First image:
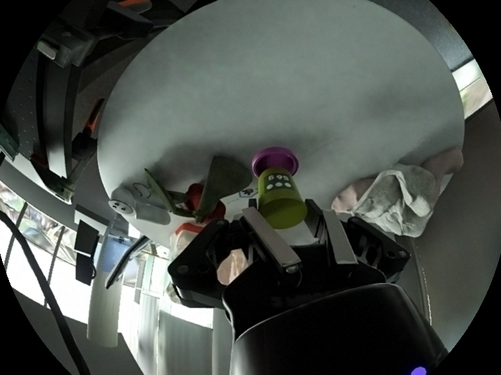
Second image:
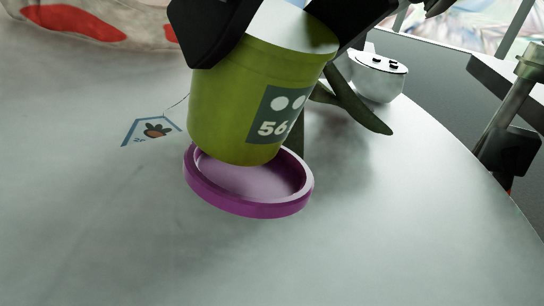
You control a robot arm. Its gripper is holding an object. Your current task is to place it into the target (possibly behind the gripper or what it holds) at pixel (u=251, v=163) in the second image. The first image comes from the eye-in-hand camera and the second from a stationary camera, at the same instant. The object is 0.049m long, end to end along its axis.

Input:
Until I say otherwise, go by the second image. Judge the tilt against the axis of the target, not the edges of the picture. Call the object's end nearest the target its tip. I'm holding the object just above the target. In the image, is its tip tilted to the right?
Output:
No
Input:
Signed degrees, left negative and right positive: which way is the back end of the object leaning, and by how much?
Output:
+6°
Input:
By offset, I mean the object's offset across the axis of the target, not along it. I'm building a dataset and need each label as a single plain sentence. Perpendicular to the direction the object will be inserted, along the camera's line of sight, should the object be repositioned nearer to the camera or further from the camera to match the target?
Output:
It should be repositioned nearer to the camera.
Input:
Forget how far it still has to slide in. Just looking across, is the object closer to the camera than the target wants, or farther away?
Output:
farther away
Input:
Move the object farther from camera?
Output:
No
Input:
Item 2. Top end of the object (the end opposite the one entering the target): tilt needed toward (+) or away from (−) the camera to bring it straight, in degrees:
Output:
-7°
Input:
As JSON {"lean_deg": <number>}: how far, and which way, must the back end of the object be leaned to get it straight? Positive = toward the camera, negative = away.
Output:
{"lean_deg": -7}
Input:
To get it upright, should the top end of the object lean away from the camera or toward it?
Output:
away
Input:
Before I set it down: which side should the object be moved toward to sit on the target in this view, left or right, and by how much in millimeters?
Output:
Right, 9.5 millimeters
